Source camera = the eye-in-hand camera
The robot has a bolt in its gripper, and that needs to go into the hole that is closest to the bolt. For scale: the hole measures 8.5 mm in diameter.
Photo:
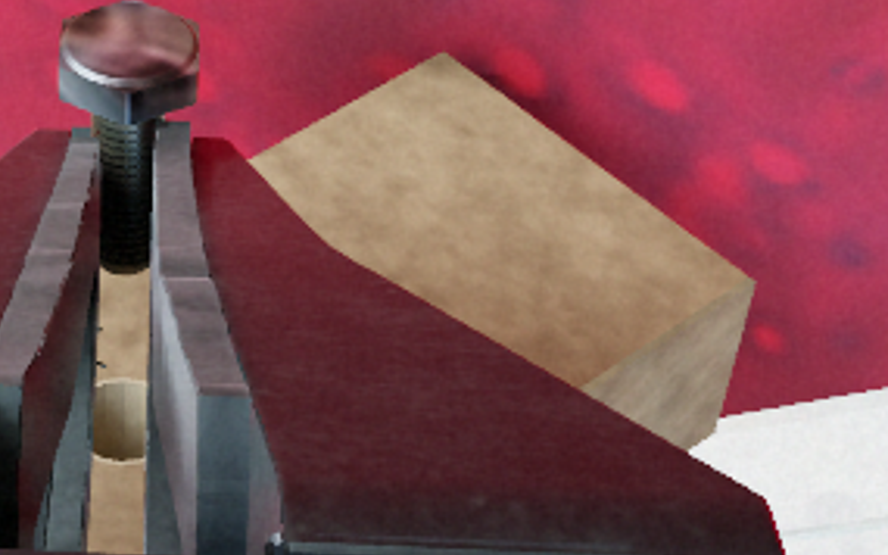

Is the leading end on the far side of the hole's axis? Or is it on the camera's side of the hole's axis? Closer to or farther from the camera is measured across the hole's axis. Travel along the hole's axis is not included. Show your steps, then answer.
Leading end at (124, 256), hole at (122, 420)
Gap along the axis ≈ 22.1 mm
Pushed straight in, it lands at (123, 444)
Its miss has a component of 24.0 px towards the camera
Scale that way ≈ 9.48 px/mm
Offset = 24.0 / 9.48 = 2.5 mm
Answer: Camera's side
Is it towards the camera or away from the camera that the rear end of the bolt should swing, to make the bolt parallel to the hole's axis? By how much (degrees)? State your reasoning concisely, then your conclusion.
Leading end at (124, 256)
20 mm back along its center line: (129, 43)
If it were straight, that would be at (125, 57)
The difference has a component of 14.6 px away from the camera
At about 9.49 px/mm, that's 14.6 / 9.49 = 1.5 mm
Its rear end leans asin(1.5 / 20) = 4° that way, so its leading end points towards the camera
Answer: Towards, 4°
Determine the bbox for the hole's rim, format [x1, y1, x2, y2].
[70, 382, 173, 460]
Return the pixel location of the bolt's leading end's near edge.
(124, 280)
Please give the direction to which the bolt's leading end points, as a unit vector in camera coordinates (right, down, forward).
[0.02, 0.78, 0.63]
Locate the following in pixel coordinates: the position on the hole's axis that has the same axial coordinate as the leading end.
(123, 232)
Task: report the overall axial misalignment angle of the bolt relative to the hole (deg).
4°
